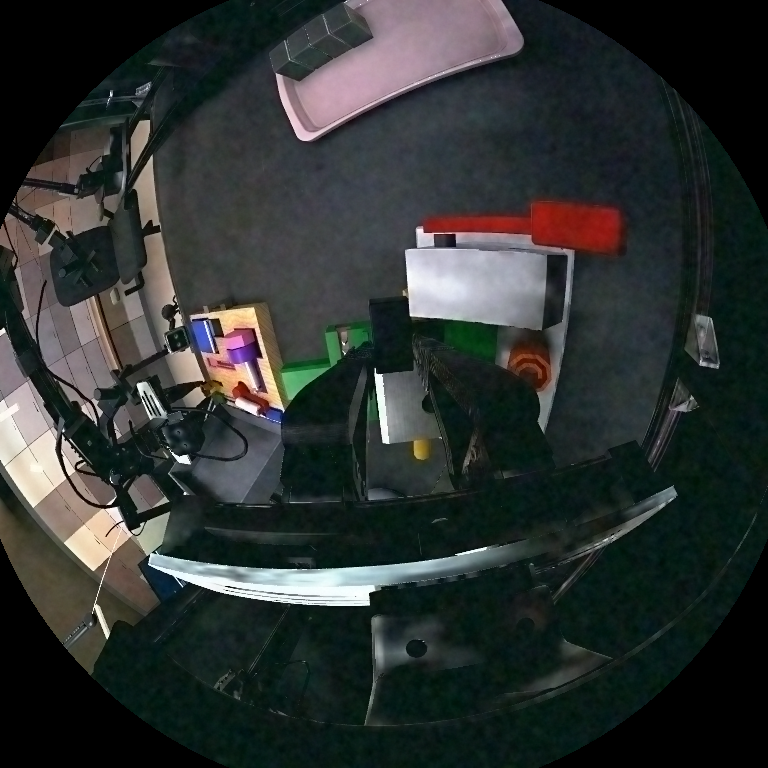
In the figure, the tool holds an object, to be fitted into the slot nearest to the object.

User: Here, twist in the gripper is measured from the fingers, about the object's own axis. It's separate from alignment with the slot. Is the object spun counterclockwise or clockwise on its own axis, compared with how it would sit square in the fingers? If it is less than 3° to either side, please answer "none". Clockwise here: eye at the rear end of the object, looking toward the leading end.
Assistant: clockwise

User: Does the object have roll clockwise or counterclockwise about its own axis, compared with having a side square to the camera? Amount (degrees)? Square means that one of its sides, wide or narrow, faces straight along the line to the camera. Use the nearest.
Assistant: 28° clockwise

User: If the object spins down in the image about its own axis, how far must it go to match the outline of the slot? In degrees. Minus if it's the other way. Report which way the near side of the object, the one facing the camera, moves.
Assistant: -8

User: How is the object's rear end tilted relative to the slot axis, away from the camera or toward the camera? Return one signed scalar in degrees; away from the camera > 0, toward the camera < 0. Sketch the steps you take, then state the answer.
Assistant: If it were straight, the object would be seen about 69° from end-on
It's seen about 71° from end-on
Its rear end leans 71 - 69 = 2° away from the camera, so its leading end points toward the camera
Answer: 2
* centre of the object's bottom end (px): (215, 383)
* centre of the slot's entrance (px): (217, 383)
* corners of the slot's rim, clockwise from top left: (212, 379), (221, 382), (223, 387), (213, 384)
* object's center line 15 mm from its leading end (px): (209, 387)
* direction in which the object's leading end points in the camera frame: [0.51, -0.45, 0.74]
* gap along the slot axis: 1.8 mm
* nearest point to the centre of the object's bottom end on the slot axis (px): (216, 383)
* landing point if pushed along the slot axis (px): (216, 383)
